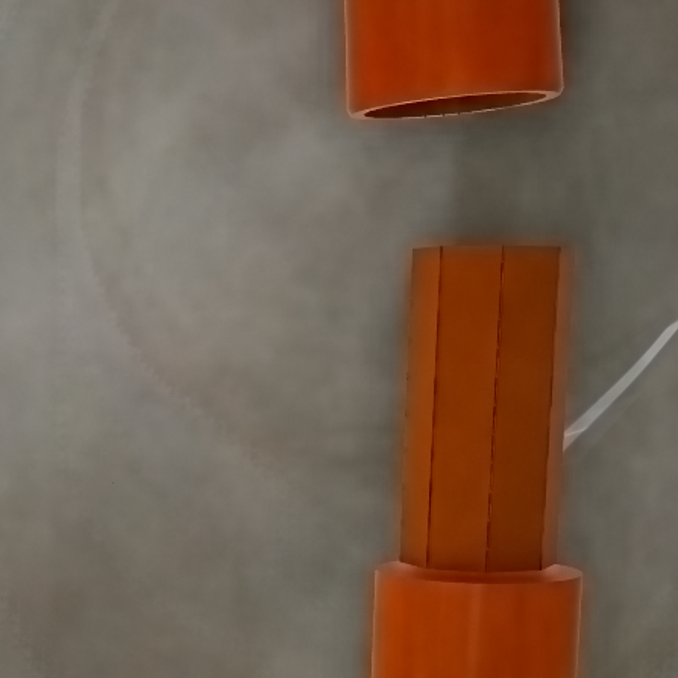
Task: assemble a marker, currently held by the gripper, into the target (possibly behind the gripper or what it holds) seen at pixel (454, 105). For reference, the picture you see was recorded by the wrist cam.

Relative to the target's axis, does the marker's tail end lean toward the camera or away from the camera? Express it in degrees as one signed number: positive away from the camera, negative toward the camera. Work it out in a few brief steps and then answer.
If it were straight, the marker would be seen about 89° from end-on
It's seen about 88° from end-on
Its tail end leans 89 - 88 = 1° toward the camera, so its leading end points away from the camera
So: -1

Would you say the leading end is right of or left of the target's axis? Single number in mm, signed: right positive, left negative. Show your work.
Leading end at (493, 248), target at (454, 105)
Gap along the axis ≈ 11.7 mm
Pushed straight in, it lands at (488, 101)
Its miss has a component of 34.3 px right
Scale that way ≈ 12.37 px/mm
Offset = 34.3 / 12.37 = 2.8 mm
So: 2.8

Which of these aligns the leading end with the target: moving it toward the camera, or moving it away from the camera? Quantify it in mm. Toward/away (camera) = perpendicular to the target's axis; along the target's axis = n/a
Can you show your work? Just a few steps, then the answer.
Leading end at (493, 248), target at (454, 105)
Gap along the axis ≈ 11.7 mm
Pushed straight in, it lands at (488, 101)
Its miss has a component of 0.2 px toward the camera
Scale that way ≈ 1.12 px/mm
Offset = 0.2 / 1.12 = 0.2 mm
So: Away, 0.2 mm

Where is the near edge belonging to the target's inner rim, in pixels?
(453, 96)

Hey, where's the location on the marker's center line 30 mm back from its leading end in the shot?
(475, 603)

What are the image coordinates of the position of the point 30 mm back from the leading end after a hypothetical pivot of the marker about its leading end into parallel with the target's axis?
(505, 602)
